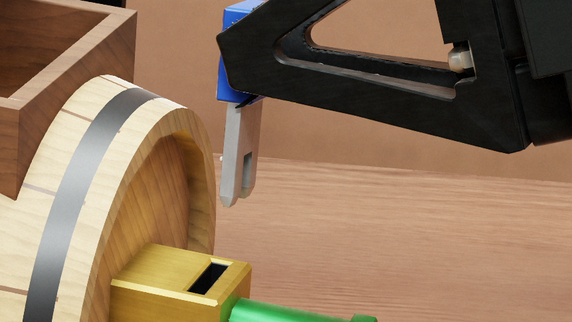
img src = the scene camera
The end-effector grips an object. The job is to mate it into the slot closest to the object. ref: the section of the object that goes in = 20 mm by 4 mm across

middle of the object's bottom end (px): (236, 201)
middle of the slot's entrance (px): (207, 276)
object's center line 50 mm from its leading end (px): (253, 8)
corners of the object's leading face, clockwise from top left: (219, 207), (241, 194), (252, 196), (231, 208)
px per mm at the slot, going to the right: 3.8
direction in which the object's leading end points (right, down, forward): [-0.09, 0.98, 0.20]
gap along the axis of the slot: 23.5 mm
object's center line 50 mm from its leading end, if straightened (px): (249, 17)
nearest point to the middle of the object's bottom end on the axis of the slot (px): (213, 193)
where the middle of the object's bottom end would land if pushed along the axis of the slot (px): (230, 284)
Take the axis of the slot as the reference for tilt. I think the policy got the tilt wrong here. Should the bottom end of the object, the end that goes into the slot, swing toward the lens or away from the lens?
away
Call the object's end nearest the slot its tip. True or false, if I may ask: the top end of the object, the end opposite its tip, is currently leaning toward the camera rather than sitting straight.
False
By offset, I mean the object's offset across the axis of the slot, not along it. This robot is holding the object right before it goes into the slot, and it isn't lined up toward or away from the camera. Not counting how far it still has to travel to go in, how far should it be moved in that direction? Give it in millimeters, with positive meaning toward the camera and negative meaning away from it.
-4.0 mm
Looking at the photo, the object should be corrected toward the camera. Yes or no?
No
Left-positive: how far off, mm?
-5.9 mm
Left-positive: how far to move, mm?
5.9 mm
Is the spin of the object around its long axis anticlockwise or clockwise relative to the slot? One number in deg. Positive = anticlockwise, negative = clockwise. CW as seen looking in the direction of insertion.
+1
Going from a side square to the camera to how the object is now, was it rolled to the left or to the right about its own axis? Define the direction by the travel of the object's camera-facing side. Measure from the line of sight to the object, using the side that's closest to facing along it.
left
